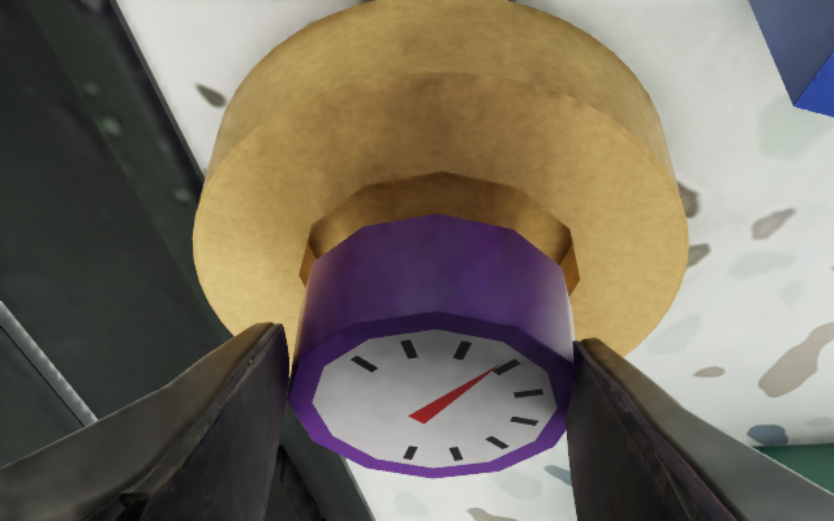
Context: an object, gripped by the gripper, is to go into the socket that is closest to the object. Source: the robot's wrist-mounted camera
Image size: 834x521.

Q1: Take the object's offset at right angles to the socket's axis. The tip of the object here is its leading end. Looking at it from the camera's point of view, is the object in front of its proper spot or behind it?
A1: front

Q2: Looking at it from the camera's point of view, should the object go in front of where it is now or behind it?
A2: behind

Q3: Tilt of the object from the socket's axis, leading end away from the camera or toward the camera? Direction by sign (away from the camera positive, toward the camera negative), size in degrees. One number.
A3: -1

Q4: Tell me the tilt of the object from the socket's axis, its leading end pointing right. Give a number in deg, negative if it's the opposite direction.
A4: 0

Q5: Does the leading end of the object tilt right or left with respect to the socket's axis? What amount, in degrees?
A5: 0°

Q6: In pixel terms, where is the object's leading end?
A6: (436, 309)

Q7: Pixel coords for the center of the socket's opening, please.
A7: (439, 277)

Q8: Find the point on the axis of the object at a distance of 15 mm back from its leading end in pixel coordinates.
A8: (434, 379)

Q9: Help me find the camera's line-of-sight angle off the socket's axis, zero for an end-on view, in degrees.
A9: 48

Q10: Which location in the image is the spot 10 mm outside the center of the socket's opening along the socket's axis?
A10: (439, 318)

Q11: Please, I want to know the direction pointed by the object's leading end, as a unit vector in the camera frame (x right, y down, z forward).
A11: [0.03, -0.74, 0.68]

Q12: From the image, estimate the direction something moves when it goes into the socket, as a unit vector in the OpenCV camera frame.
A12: [0.02, -0.73, 0.69]

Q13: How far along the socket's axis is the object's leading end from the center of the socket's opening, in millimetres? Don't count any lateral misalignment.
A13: 12.2 mm

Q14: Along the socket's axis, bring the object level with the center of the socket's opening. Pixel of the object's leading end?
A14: (436, 258)

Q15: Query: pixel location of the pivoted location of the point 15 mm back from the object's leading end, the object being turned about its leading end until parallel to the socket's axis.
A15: (435, 379)
